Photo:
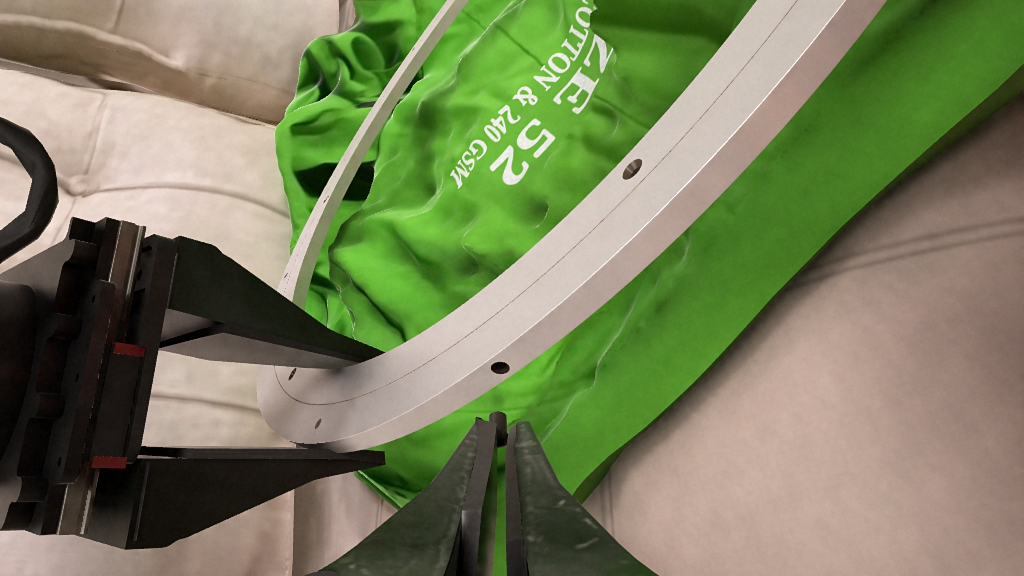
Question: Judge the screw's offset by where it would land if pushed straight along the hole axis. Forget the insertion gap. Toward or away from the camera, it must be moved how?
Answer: Toward the camera
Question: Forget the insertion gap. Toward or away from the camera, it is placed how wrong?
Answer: Too far away from the camera
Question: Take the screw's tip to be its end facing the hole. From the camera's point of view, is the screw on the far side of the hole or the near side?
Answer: The far side
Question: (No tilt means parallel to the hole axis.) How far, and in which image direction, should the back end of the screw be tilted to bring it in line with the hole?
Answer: 4° to the left
